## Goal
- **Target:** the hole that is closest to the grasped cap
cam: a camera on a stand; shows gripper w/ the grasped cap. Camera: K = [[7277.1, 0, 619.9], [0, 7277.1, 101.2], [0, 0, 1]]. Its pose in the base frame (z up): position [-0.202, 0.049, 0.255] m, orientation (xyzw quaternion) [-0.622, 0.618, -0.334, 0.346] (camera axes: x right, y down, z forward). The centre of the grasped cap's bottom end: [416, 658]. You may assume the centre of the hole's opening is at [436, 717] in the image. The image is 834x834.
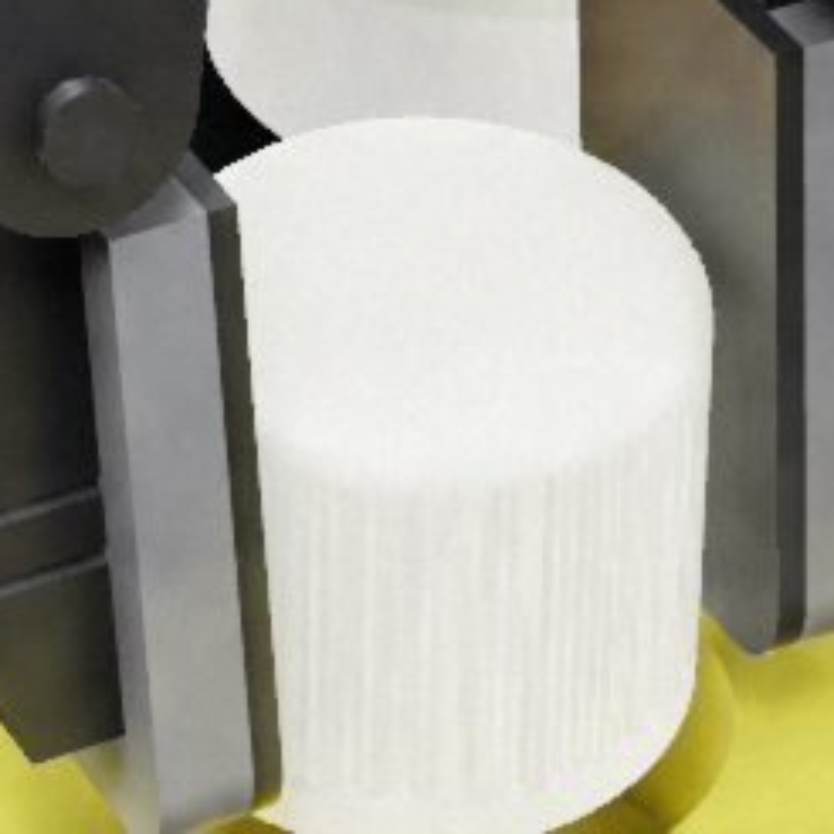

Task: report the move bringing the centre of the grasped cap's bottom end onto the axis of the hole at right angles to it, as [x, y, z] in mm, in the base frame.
[-1.8, -1.1, 0.0]
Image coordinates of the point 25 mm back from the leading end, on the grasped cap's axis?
[424, 289]
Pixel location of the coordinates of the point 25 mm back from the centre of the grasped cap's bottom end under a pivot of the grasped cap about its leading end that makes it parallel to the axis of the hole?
[402, 259]
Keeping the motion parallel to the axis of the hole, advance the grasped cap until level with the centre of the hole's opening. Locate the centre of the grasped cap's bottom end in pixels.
[417, 697]
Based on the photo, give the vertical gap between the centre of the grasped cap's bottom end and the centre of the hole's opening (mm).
2.5 mm
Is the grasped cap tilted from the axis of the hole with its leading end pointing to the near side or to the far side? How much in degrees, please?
Far side, 6°
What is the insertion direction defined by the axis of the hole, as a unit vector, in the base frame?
[0.00, 0.00, -1.00]
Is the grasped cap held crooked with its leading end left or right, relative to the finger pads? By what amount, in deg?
0°
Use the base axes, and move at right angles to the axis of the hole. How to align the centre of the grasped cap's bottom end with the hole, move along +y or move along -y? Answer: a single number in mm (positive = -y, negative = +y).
1.1
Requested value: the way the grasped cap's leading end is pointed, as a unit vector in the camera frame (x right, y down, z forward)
[-0.03, 0.78, 0.62]
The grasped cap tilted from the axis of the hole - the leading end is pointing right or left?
Left
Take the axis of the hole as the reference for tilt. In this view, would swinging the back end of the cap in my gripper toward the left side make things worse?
No
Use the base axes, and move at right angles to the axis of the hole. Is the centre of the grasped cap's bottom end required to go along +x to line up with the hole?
No
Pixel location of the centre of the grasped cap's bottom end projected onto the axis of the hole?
[435, 679]
